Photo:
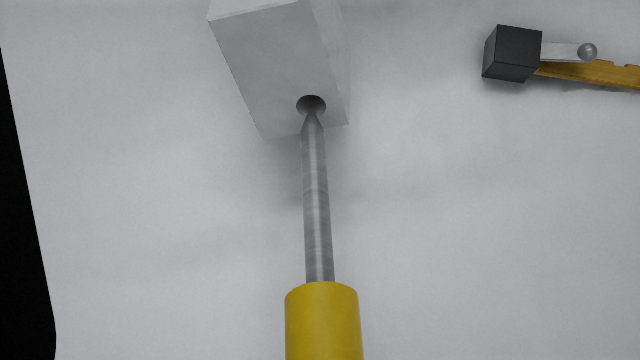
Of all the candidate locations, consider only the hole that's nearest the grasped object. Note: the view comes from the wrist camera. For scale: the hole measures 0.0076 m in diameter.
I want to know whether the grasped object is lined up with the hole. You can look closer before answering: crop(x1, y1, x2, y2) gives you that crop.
crop(250, 60, 400, 210)
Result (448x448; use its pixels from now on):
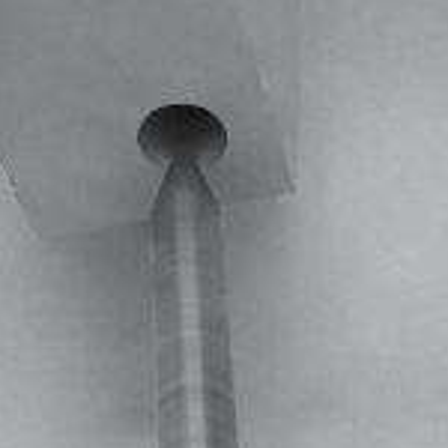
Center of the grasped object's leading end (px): [182, 166]
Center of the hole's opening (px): [182, 138]
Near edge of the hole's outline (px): [184, 103]
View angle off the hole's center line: 40.5 degrees
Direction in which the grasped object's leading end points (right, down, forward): [-0.05, -0.78, 0.62]
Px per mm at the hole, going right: 12.0
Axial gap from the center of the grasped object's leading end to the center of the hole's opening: 1.7 mm
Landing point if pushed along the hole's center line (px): [183, 153]
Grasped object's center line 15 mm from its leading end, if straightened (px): [173, 293]

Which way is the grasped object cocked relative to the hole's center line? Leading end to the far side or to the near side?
Near side

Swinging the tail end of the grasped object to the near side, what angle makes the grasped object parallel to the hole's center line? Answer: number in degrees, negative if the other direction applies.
+4.5

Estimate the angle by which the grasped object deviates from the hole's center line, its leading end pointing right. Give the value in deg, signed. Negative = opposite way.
-5.3

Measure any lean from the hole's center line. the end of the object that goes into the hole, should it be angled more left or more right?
right

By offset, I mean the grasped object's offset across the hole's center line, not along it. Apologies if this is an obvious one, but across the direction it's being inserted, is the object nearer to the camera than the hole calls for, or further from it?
further

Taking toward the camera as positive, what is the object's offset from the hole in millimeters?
-1.6 mm
